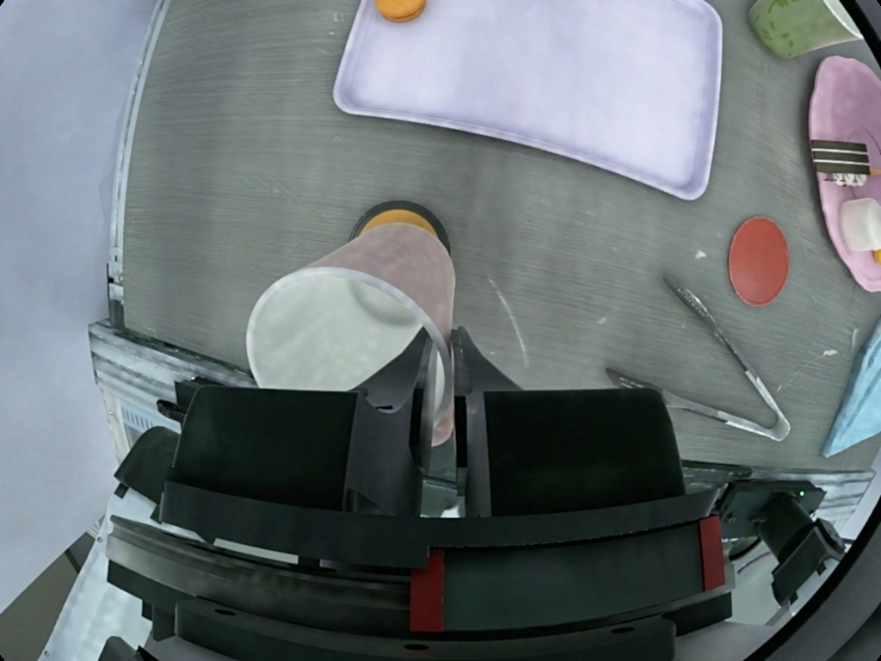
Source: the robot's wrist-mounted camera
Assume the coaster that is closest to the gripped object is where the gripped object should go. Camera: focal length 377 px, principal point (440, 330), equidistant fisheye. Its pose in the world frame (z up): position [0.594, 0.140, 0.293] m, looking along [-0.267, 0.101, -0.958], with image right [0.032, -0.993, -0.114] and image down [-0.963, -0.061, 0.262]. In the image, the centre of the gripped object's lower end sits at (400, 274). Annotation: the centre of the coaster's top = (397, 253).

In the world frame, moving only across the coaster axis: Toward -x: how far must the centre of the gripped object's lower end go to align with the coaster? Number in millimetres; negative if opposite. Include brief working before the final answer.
Move to the right ≈ -15.6 mm, along [0.03, -1.00, 0.00]
Move toward the bottom of the picture ≈ -9.7 mm, along [-1.00, -0.03, 0.00]
x: -15.6 × 0.03 + -9.7 × -1.0 = 9.2 mm
=> -9.2
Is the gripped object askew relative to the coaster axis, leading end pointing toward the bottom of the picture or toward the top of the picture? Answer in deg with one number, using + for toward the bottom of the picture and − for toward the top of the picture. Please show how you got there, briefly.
Leading end at (400, 274)
50 mm back along its center line: (380, 307)
If it were straight, that would be at (379, 286)
The difference has a component of 21.7 px toward the bottom of the picture
At about 1.94 px/mm, that's 21.7 / 1.94 = 11.2 mm
Its back end leans asin(11.2 / 50) = 13° that way, so its leading end points toward the top of the picture
=> -13
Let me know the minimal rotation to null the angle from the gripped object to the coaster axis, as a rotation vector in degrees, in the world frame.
[0, 13, 0]
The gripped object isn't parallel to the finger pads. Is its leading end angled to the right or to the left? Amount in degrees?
5° right
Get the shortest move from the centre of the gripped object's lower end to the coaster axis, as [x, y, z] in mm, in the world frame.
[9.2, 15.9, 0.0]
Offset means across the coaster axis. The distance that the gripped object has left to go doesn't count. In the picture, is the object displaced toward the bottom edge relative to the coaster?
Yes
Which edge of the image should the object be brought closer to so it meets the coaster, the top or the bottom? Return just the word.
top
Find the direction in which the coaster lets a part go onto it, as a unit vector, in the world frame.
[0.00, 0.00, -1.00]
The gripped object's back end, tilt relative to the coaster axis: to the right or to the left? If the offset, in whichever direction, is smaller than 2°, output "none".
none
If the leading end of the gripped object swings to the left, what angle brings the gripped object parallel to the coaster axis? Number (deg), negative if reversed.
0
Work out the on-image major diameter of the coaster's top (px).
106
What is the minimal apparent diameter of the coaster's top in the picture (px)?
103
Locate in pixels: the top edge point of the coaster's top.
(396, 199)
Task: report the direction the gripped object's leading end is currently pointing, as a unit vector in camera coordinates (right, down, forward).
[0.11, -0.47, 0.87]
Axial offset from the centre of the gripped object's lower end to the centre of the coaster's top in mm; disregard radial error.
Hard to tell when looking along the axis: about 32 to 63 mm. A look from the side would help.
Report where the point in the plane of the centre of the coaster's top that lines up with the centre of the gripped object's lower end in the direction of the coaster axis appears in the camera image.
(417, 265)
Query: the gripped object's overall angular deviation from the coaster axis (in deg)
13
